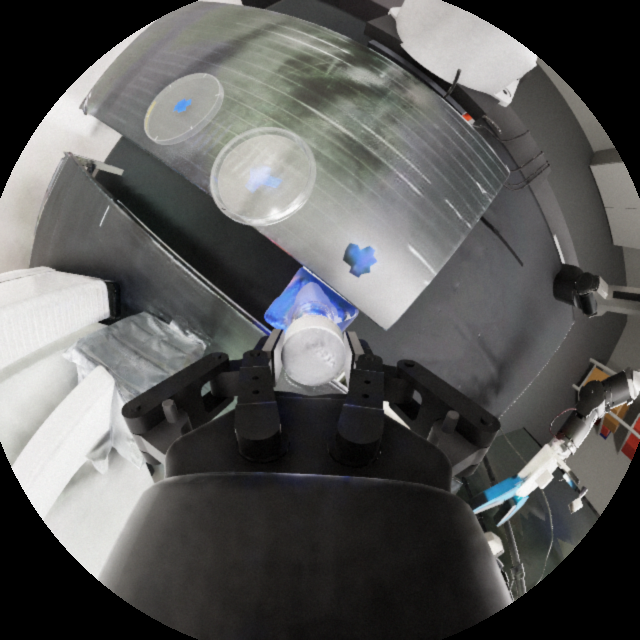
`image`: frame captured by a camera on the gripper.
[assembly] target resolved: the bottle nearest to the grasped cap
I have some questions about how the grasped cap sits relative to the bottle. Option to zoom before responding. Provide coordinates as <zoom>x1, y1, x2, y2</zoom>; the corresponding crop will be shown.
<zoom>270, 290, 380, 400</zoom>
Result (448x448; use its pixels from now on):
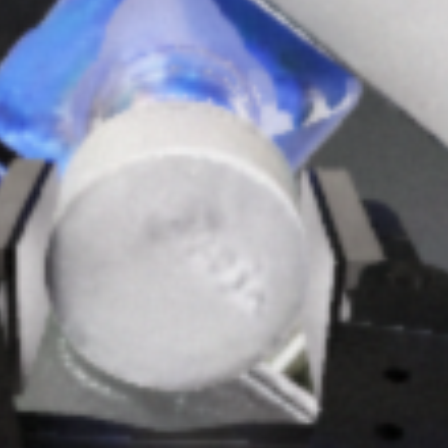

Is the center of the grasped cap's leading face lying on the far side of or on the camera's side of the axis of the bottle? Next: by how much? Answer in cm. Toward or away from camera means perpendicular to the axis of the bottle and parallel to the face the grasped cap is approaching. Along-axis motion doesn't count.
Camera's side, 0.31 cm

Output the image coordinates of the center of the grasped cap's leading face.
(178, 216)

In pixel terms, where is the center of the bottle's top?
(179, 172)

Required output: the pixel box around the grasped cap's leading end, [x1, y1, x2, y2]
[57, 100, 299, 322]

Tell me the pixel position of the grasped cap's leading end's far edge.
(177, 323)

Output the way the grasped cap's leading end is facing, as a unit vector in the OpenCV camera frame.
[-0.02, -0.30, 0.95]

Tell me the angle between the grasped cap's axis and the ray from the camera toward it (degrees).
23°

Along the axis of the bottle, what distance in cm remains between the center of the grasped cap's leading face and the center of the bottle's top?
3.10 cm

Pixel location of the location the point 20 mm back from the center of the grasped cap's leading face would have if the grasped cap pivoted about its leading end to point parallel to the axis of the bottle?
(177, 268)

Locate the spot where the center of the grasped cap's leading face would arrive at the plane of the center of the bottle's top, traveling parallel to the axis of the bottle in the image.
(178, 157)
